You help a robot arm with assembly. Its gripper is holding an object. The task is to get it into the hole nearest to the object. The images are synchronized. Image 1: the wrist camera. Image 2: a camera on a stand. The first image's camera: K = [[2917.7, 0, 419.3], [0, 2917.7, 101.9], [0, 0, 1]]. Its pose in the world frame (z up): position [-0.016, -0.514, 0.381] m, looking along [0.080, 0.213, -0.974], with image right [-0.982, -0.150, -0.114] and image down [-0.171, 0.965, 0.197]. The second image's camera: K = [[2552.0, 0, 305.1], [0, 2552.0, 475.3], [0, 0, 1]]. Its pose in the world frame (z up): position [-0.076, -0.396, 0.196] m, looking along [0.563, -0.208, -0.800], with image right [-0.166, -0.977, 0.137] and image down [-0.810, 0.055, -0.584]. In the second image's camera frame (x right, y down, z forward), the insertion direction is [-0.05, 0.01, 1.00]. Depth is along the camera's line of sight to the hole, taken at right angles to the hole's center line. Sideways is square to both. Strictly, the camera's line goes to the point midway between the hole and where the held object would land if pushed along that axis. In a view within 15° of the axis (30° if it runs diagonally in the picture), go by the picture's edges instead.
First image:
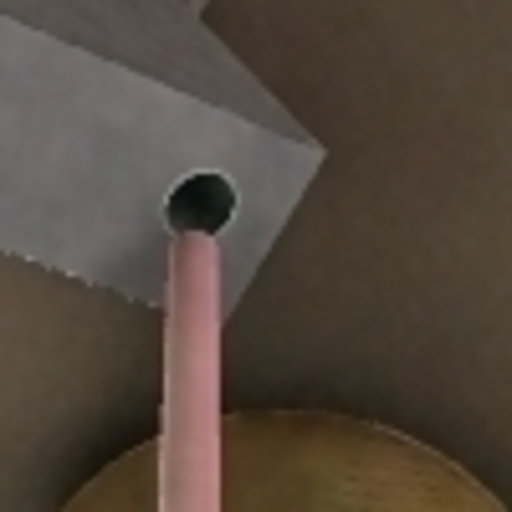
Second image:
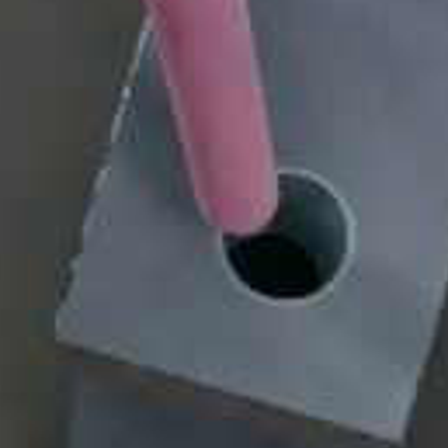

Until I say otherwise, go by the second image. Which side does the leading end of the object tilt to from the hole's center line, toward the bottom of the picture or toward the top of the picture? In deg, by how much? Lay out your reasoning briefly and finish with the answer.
Leading end at [240, 207]
10 mm back along its center line: [224, 131]
If it were straight, that would be at [244, 188]
The difference has a component of 58.5 px toward the top of the picture
At about 16.38 px/mm, that's 58.5 / 16.38 = 3.6 mm
Its back end leans asin(3.6 / 10) = 21° that way, so its leading end points toward the bottom of the picture
Answer: 21° down
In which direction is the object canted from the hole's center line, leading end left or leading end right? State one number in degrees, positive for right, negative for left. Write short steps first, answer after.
Leading end at [240, 207]
10 mm back along its center line: [224, 131]
If it were straight, that would be at [244, 188]
The difference has a component of 19.9 px left
At about 16.41 px/mm, that's 19.9 / 16.41 = 1.2 mm
Its back end leans asin(1.2 / 10) = 7° that way, so its leading end points right
Answer: 7
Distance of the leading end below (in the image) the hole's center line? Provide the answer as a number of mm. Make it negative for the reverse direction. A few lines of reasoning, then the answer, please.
Leading end at [240, 207], hole at [285, 236]
Gap along the axis ≈ 3.5 mm
Pushed straight in, it lands at [239, 214]
Its miss has a component of 22.2 px toward the top of the picture
Scale that way ≈ 15.1 px/mm
Offset = 22.2 / 15.1 = 1.5 mm
Answer: -1.5
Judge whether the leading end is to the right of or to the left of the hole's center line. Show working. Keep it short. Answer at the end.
Leading end at [240, 207], hole at [285, 236]
Gap along the axis ≈ 3.5 mm
Pushed straight in, it lands at [239, 214]
Its miss has a component of 46.3 px left
Scale that way ≈ 15.12 px/mm
Offset = 46.3 / 15.12 = 3.1 mm
Answer: left
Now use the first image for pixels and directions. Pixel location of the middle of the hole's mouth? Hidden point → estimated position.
[200, 206]
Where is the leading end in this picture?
[193, 244]
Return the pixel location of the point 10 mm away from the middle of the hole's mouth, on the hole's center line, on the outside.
[234, 246]
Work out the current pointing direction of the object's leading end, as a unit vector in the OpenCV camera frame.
[-0.06, -0.46, 0.89]
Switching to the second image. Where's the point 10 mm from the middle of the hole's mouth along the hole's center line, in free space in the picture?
[292, 219]
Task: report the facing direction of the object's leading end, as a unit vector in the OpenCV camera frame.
[0.08, 0.37, 0.93]
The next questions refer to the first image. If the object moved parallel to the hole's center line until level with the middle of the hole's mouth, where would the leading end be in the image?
[181, 230]
